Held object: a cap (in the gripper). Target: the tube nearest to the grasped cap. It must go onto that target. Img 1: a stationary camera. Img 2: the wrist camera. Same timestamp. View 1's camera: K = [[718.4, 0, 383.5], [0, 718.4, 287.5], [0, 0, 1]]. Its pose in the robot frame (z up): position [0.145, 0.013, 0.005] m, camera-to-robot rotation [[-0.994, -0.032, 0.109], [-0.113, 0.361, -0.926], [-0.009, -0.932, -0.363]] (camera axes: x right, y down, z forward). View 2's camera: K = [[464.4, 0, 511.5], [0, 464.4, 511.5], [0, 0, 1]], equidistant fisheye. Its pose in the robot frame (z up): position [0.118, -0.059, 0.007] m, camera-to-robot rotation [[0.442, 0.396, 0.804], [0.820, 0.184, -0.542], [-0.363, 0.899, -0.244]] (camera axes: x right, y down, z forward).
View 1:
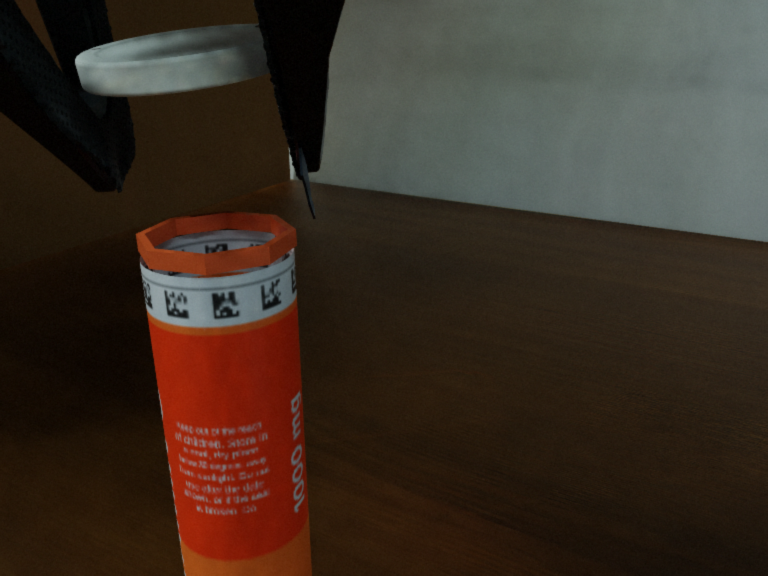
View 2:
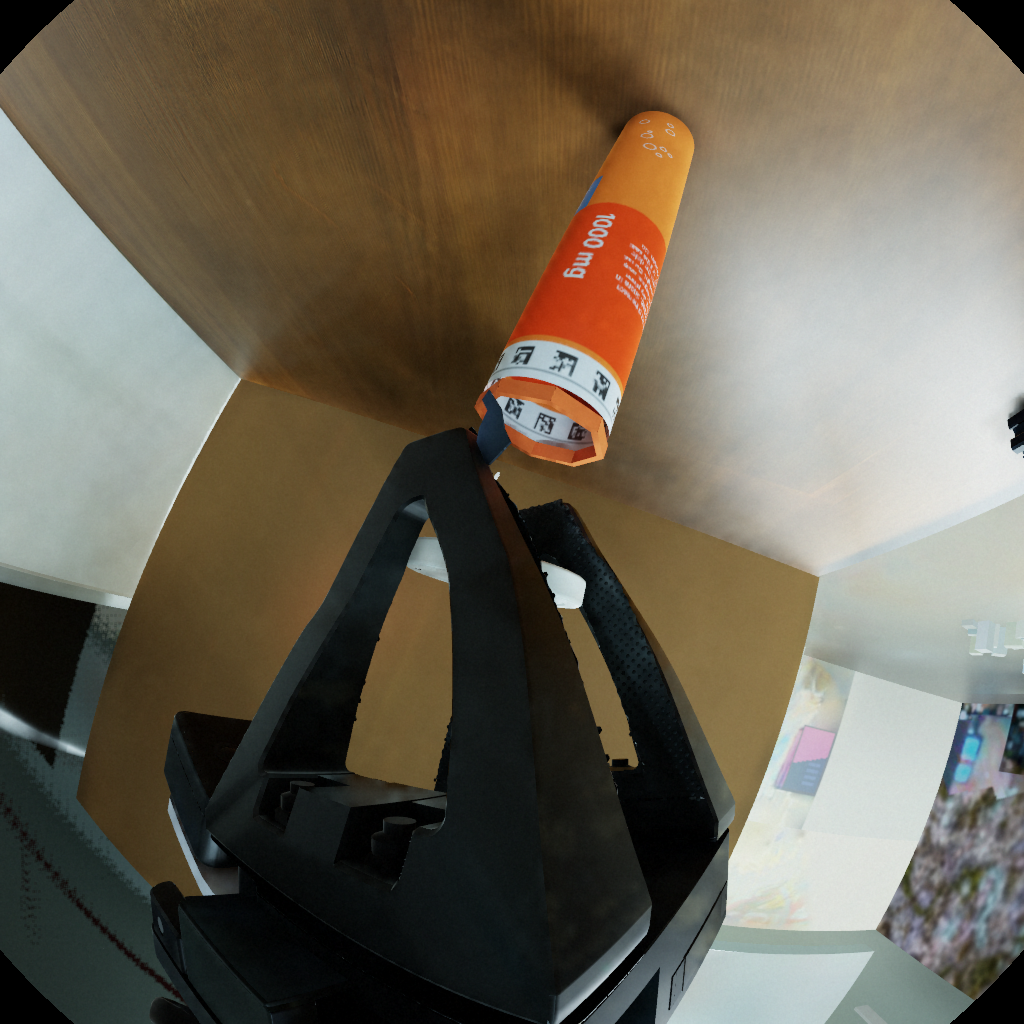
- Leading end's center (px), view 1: [189, 72]
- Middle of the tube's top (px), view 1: [216, 231]
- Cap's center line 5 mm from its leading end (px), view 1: [183, 40]
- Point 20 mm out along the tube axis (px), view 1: [205, 119]
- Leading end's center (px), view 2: [498, 563]
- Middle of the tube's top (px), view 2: [538, 432]
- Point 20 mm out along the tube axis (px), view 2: [502, 520]
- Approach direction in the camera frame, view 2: [0.36, -0.90, 0.24]
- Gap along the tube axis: 28.0 mm
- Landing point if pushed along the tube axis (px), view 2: [548, 436]
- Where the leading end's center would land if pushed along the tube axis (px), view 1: [206, 234]

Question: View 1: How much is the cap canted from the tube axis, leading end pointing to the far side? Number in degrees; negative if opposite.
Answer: 4.9

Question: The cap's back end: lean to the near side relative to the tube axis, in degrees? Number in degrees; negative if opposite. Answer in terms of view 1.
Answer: 4.9

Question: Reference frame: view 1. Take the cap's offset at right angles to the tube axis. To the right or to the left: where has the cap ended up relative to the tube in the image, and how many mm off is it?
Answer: To the left, 1.8 mm

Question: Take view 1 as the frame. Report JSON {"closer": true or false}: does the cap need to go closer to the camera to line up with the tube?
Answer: {"closer": false}

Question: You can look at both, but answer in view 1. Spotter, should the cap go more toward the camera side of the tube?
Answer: No

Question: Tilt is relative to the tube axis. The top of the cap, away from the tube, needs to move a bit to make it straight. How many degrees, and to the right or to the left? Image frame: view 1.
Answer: 6.4° to the right
